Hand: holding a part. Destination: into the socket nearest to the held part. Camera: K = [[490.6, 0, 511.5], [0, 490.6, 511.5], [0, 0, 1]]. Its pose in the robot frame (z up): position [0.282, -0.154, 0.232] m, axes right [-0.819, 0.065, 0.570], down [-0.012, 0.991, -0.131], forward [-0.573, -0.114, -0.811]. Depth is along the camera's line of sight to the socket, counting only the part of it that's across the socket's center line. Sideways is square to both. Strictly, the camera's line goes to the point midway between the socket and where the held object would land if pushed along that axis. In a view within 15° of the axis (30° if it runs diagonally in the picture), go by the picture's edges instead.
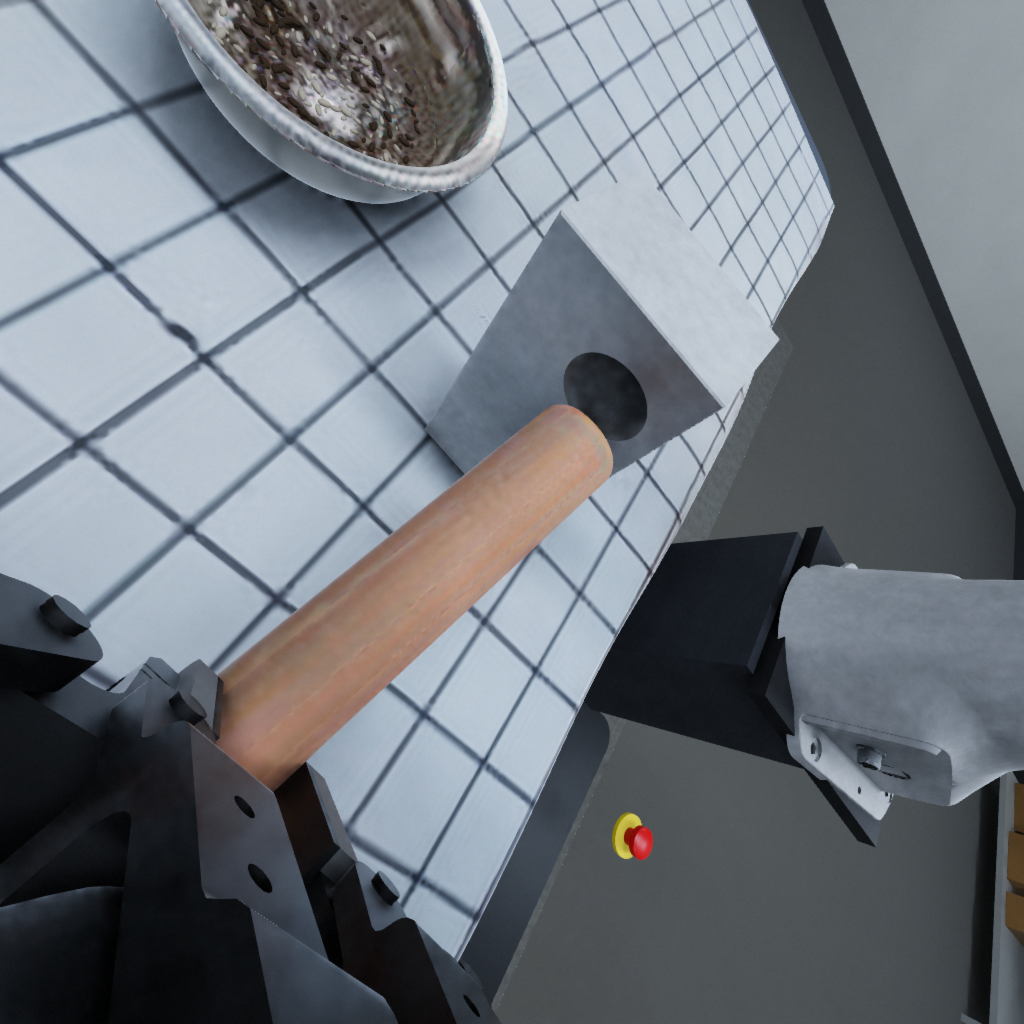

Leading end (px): (582, 438)
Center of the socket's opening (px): (603, 398)
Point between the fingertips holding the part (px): (218, 770)
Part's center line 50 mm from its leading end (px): (456, 548)
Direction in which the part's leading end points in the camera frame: [0.71, -0.62, 0.34]
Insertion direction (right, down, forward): [0.61, -0.59, 0.52]
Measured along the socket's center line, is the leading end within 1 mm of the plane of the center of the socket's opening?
No
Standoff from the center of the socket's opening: 15.3 mm
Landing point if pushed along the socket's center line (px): (609, 413)
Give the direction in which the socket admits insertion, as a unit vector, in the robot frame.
[-0.79, -0.61, 0.00]
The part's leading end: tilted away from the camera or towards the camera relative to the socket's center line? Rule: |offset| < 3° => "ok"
Towards
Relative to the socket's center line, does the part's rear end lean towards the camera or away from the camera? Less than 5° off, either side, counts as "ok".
Away
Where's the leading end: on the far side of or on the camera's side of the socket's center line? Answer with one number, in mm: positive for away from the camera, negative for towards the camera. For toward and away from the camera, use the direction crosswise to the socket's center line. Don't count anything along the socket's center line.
2.4
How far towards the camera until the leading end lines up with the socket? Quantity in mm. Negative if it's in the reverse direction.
2.4
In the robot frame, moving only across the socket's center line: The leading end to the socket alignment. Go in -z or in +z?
+z
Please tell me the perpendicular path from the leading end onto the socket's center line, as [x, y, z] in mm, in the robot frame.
[3.1, -4.0, 1.1]
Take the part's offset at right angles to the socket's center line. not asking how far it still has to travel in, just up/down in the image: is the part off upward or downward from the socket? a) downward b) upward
a
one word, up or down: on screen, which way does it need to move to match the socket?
up
